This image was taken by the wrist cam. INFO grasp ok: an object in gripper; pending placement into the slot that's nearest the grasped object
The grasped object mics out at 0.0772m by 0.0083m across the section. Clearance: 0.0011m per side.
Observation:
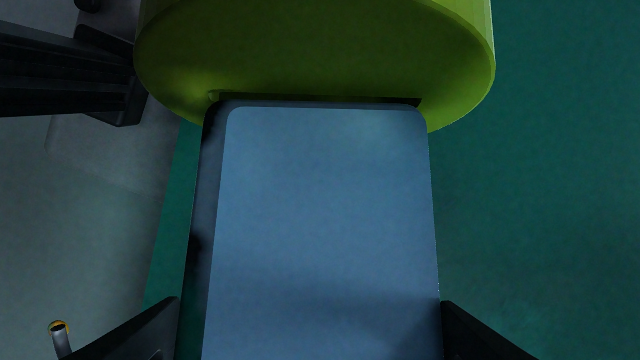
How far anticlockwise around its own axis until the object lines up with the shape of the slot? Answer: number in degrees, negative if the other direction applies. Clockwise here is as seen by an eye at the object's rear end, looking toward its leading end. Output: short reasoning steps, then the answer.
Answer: Across its leading end, its midline runs from (217, 101) to (412, 106)
Matched to the slot, that would run from (216, 101) to (412, 106)
So it's rolled about 0°
Final answer: 0

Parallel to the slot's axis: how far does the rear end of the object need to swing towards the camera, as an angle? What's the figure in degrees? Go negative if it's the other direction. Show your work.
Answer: If it were straight, the object would be seen about 66° from end-on
It's seen about 61° from end-on
Its rear end leans 66 - 61 = 5° nearer to the camera, so its leading end points further from the camera
Final answer: -5

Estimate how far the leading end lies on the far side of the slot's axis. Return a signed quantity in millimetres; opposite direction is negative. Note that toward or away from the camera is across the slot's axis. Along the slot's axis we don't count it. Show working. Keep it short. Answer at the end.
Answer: Leading end at (315, 104), slot at (314, 100)
Gap along the axis ≈ 4.3 mm
Pushed straight in, it lands at (315, 93)
Its miss has a component of 7.8 px nearer to the camera
Scale that way ≈ 1.18 px/mm
Offset = 7.8 / 1.18 = 6.6 mm
Final answer: -6.6

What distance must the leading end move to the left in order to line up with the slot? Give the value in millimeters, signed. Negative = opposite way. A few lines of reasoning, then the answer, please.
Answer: Leading end at (315, 104), slot at (314, 100)
Gap along the axis ≈ 4.3 mm
Pushed straight in, it lands at (315, 93)
Its miss has a component of 0.5 px to the right
Scale that way ≈ 2.71 px/mm
Offset = 0.5 / 2.71 = 0.2 mm
Final answer: 0.2

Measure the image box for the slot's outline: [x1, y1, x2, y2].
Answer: [210, 91, 421, 109]

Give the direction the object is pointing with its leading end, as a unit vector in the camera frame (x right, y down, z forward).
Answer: [0.02, -0.95, 0.31]

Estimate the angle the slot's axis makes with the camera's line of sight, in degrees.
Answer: 65

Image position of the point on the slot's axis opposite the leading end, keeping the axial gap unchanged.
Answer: (314, 111)

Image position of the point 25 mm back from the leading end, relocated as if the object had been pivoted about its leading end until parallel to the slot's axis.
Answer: (312, 171)
